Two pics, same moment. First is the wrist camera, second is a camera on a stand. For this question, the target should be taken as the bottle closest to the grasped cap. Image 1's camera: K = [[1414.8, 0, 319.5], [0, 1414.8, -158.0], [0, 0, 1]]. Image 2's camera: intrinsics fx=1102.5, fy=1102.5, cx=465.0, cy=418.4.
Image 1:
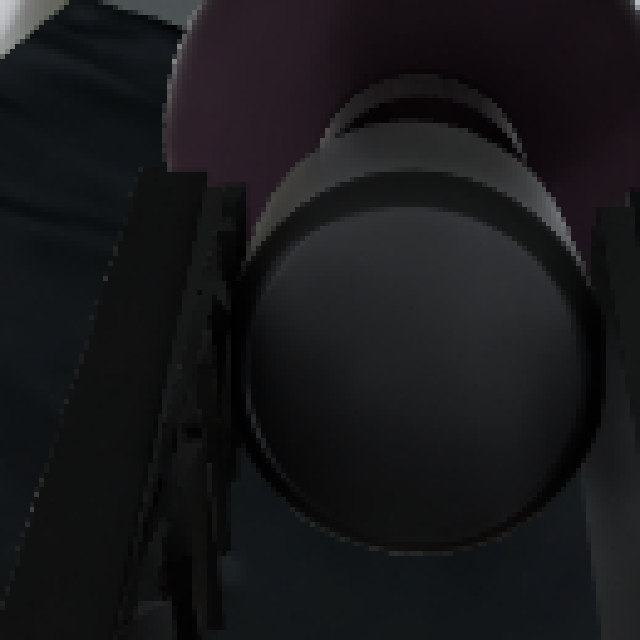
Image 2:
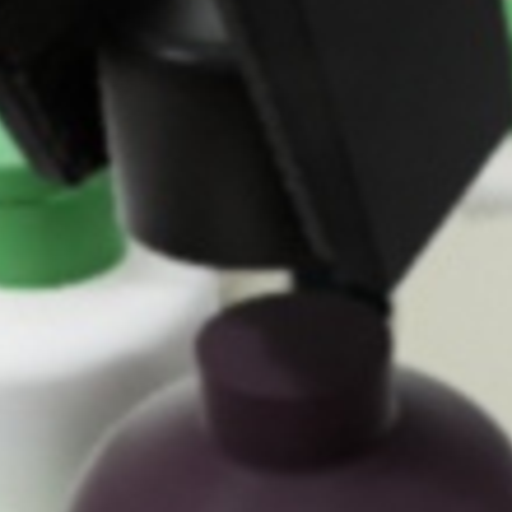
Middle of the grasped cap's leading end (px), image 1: [411, 284]
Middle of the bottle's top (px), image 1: [422, 207]
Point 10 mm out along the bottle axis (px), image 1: [424, 238]
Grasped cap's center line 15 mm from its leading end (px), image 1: [412, 337]
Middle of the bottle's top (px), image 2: [294, 339]
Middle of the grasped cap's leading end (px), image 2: [265, 210]
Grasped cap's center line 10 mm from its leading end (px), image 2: [261, 129]
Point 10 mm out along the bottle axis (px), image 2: [289, 273]
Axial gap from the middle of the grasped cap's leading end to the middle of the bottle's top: 19 mm
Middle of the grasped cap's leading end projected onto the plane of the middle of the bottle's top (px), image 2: [277, 342]
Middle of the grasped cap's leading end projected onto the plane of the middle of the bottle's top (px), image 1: [408, 221]
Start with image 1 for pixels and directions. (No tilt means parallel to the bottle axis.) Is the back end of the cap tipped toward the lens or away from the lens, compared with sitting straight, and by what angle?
Toward the lens, 4°
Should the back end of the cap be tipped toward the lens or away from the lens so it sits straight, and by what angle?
Away from the lens, 4°
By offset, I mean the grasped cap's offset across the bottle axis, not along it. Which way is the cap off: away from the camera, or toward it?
away
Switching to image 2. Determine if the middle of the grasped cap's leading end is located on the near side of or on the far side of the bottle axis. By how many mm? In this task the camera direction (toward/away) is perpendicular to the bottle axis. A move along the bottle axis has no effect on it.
0 mm
